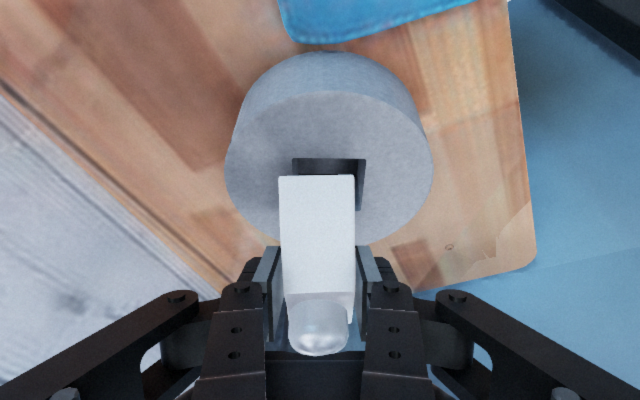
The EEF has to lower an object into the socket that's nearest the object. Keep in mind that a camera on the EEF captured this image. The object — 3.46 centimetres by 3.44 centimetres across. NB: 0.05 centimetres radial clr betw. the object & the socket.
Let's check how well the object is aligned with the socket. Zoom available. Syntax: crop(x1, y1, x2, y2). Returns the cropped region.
crop(190, 90, 490, 390)
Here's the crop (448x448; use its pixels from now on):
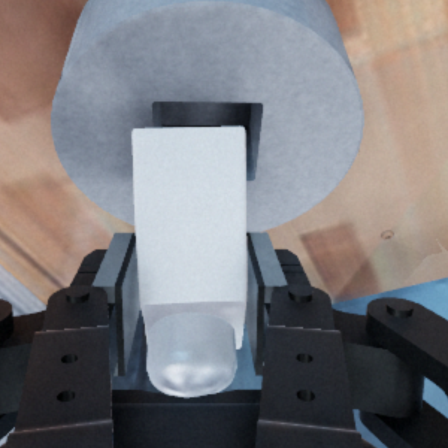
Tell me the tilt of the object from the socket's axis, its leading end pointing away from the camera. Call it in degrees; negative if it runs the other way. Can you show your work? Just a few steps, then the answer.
If it were straight, the object would be seen about 44° from end-on
It's seen about 48° from end-on
Its back end leans 48 - 44 = 4° away from the camera, so its leading end points towards the camera
Answer: -4
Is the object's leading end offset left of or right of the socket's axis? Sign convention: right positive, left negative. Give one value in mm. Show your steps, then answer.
Leading end at (190, 164), socket at (206, 143)
Gap along the axis ≈ 9.6 mm
Pushed straight in, it lands at (190, 144)
Its miss has a component of 15.9 px left
Scale that way ≈ 2.97 px/mm
Offset = 15.9 / 2.97 = 5.4 mm
Answer: -5.4
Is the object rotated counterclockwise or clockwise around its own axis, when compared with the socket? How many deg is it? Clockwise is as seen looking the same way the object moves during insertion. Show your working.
Across its leading end, its midline runs from (137, 165) to (243, 162)
Matched to the socket, that would run from (137, 164) to (243, 164)
So it's rolled about 2° counterclockwise
Answer: counterclockwise, 2°
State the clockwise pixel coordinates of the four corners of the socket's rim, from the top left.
(151, 101), (263, 102), (255, 181), (156, 180)
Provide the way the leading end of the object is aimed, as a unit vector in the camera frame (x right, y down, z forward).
[0.00, -0.74, 0.67]
